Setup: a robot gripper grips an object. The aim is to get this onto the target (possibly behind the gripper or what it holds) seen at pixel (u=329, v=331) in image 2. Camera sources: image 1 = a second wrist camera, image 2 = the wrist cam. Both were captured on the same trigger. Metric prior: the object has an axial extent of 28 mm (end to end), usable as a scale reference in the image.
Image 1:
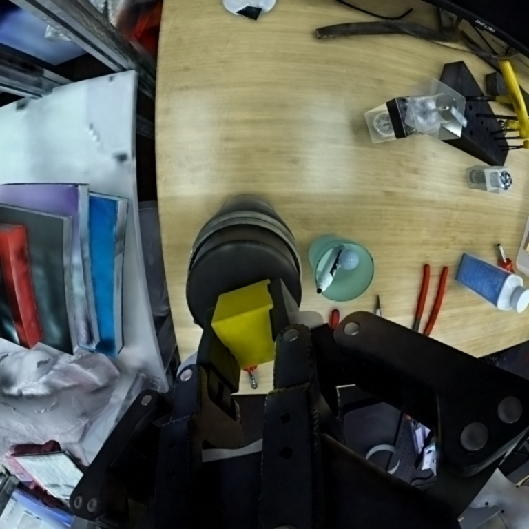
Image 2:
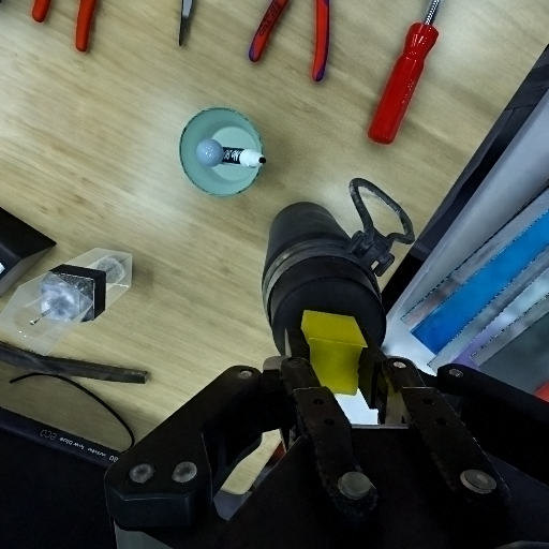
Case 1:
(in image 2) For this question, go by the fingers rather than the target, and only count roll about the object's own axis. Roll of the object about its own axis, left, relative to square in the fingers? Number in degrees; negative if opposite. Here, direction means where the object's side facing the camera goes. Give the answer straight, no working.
-6

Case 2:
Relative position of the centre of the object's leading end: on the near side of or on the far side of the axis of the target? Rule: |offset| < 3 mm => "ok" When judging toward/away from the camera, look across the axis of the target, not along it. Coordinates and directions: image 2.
near side

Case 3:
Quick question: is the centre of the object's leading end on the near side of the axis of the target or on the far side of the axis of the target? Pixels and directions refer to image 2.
near side

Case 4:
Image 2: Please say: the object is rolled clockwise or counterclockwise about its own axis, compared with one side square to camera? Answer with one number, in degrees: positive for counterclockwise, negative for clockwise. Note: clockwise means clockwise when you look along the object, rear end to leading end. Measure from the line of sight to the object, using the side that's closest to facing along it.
-22

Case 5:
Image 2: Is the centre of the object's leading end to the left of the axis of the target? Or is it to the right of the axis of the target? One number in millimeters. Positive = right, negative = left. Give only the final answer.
-3.2

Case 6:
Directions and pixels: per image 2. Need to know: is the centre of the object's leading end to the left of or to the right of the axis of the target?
left
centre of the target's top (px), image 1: (243, 299)
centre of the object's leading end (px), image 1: (253, 309)
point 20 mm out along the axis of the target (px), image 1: (242, 317)
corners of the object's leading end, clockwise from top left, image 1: (218, 294), (268, 276), (286, 322), (239, 337)
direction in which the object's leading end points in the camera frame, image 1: [-0.05, -0.32, 0.95]
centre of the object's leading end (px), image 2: (324, 335)
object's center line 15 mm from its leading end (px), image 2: (328, 351)
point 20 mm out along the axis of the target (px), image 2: (335, 351)
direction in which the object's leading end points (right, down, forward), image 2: [0.02, -0.34, 0.94]
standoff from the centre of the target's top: 9.9 mm
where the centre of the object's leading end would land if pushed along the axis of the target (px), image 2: (322, 326)
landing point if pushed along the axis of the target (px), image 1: (253, 300)

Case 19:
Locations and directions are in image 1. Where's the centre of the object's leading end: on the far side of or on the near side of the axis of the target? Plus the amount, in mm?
far side, 0.7 mm
